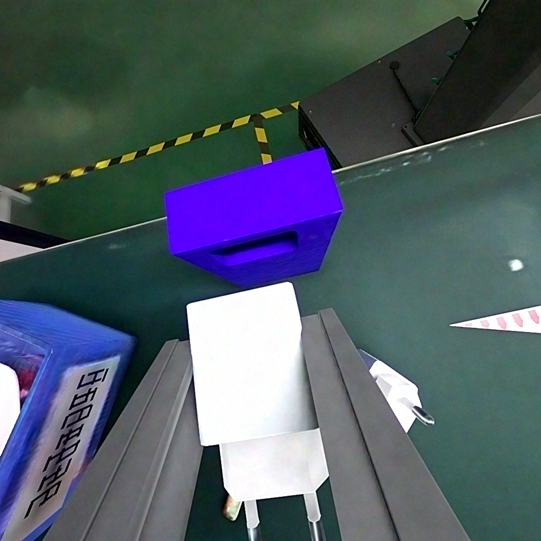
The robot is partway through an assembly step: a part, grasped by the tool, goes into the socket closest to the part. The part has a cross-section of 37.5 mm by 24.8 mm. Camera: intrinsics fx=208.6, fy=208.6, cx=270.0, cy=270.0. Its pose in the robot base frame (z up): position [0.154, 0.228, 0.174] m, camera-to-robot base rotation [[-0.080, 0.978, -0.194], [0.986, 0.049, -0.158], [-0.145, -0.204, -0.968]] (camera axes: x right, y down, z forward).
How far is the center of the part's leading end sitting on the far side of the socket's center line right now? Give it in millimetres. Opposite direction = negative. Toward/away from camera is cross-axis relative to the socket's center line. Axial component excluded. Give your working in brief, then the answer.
Leading end at (245, 296), socket at (256, 250)
Gap along the axis ≈ 20.4 mm
Pushed straight in, it lands at (236, 247)
Its miss has a component of 7.0 px to the near side
Scale that way ≈ 0.8 px/mm
Offset = 7.0 / 0.8 = 8.8 mm
=> -8.8

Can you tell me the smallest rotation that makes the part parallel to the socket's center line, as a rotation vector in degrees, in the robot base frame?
[0, 0, 0]

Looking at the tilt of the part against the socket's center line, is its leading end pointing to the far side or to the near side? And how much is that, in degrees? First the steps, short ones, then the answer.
If it were straight, the part would be seen about 82° from end-on
It's seen about 82° from end-on
Its rear end leans 82 - 82 = 0°
=> 0°

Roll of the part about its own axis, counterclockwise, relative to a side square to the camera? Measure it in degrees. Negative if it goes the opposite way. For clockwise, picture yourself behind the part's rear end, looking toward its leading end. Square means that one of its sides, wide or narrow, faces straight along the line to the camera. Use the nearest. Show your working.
Across its leading end, its midline runs from (200, 305) to (292, 285)
Square to the camera, that would run from (195, 305) to (291, 287)
So it's rolled about 14° counterclockwise
=> +14

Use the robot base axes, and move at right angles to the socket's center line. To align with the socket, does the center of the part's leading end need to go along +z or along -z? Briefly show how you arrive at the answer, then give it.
Move right ≈ 8.3 mm, along [-0.28, 0.94, -0.19]
Move to the far side ≈ 8.7 mm, along [0.05, -0.18, -0.98]
z: 8.3 × -0.19 + 8.7 × -0.98 = -10.1 mm
=> -z

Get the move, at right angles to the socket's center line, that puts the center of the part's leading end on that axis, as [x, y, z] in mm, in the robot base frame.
[-1.8, 6.2, -10.1]

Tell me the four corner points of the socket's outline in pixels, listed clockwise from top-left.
(205, 252), (297, 229), (298, 249), (226, 266)

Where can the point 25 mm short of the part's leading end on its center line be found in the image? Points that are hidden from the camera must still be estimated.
(256, 364)

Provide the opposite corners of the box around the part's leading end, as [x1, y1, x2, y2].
[183, 280, 293, 307]

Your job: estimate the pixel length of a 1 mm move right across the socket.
2.2

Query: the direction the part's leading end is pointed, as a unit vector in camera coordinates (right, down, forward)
[-0.19, -0.95, 0.24]
